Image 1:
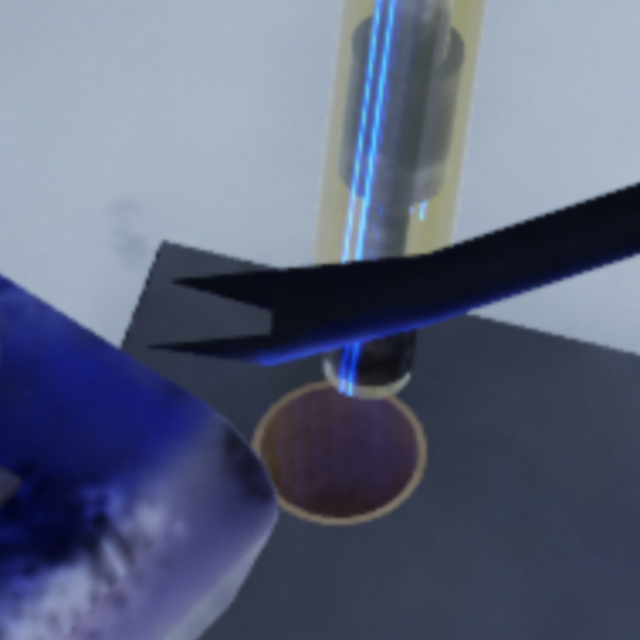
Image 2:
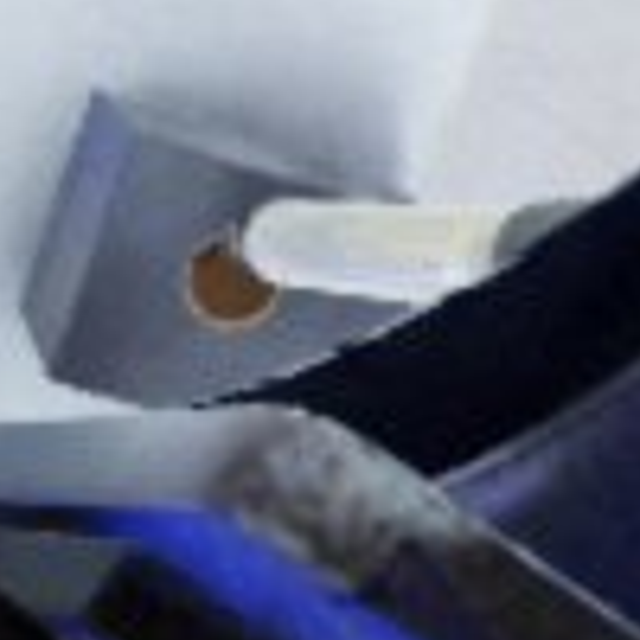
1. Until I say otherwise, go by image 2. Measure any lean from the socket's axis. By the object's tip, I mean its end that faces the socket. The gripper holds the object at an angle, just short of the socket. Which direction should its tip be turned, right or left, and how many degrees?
Right, 7 degrees

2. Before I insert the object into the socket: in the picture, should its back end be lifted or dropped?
Dropped

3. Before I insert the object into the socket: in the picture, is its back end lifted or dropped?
Lifted

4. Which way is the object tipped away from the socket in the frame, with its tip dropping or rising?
dropping

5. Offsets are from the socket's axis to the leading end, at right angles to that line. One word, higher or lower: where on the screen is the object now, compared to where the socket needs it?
higher

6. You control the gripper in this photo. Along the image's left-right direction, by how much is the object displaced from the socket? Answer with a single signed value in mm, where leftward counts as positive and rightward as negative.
-2.3 mm

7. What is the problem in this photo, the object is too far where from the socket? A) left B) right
B

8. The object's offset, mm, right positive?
2.3 mm
